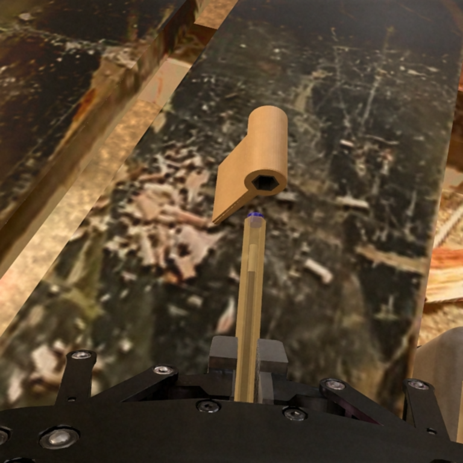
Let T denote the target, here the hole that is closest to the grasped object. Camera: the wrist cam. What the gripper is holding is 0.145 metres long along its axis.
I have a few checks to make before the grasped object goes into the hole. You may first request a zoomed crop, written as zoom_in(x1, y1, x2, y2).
zoom_in(130, 120, 330, 320)
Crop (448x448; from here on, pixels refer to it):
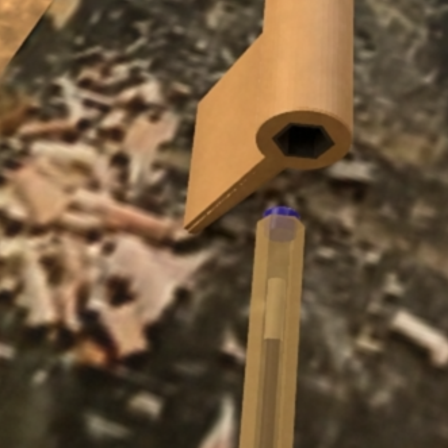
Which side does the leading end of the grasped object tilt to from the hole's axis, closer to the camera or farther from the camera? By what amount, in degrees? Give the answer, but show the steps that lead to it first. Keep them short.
Leading end at (281, 213)
30 mm back along its center line: (269, 391)
If it were straight, that would be at (272, 384)
The difference has a component of 8.7 px farther from the camera
At about 2.55 px/mm, that's 8.7 / 2.55 = 3.4 mm
Its rear end leans asin(3.4 / 30) = 7° that way, so its leading end points closer to the camera
Answer: 7° closer
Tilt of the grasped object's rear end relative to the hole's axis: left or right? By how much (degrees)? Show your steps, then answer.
Leading end at (281, 213)
30 mm back along its center line: (269, 391)
If it were straight, that would be at (272, 384)
The difference has a component of 2.7 px left
At about 6.75 px/mm, that's 2.7 / 6.75 = 0.4 mm
Its rear end leans asin(0.4 / 30) = 1° that way, so its leading end points right
Answer: 1° left
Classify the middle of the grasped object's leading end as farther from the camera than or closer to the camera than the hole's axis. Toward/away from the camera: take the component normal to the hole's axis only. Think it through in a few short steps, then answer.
Leading end at (281, 213), hole at (303, 141)
Gap along the axis ≈ 18.5 mm
Pushed straight in, it lands at (286, 125)
Its miss has a component of 15.6 px closer to the camera
Scale that way ≈ 3.53 px/mm
Offset = 15.6 / 3.53 = 4.4 mm
Answer: Closer
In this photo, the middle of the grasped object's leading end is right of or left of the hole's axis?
Left
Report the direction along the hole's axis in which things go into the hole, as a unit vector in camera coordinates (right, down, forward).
[0.08, -0.86, 0.51]
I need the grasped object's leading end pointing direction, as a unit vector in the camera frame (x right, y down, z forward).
[0.09, -0.91, 0.41]
